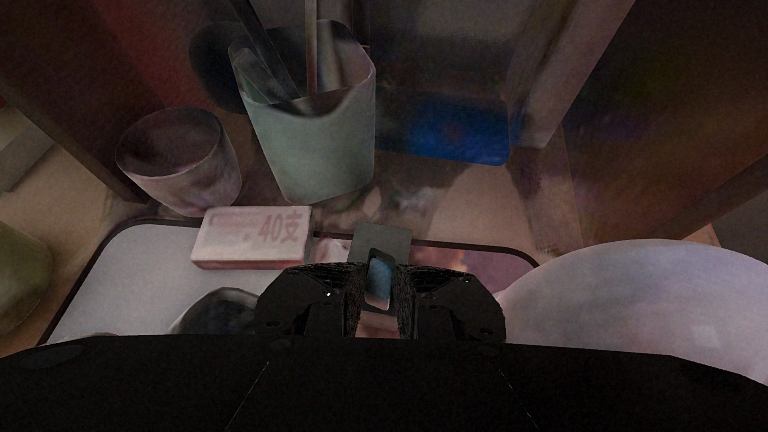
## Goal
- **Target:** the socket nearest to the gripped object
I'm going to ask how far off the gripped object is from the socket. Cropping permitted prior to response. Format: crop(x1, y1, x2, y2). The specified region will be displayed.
crop(270, 240, 440, 410)
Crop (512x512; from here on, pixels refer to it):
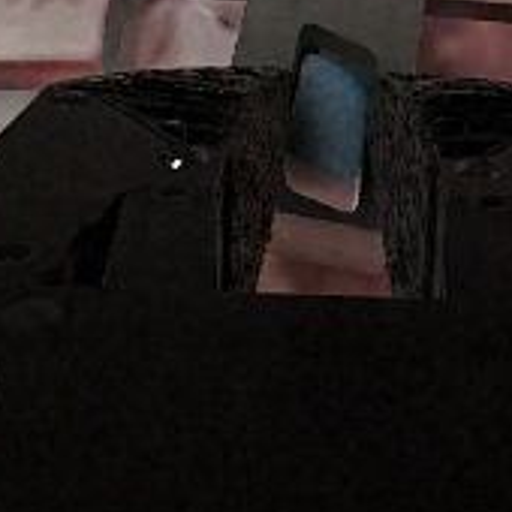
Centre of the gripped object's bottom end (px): (329,152)
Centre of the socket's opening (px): (333,89)
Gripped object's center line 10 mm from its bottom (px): (330,127)
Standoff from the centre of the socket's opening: 6.2 mm
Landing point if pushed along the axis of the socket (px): (328,163)

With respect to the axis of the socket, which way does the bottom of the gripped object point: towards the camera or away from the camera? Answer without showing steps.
Towards

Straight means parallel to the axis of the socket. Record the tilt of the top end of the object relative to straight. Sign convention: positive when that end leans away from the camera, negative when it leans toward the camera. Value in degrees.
4°

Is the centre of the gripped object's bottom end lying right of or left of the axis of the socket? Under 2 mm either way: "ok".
ok

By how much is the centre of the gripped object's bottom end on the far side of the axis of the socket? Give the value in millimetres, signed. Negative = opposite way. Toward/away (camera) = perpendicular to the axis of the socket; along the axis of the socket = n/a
-14.1
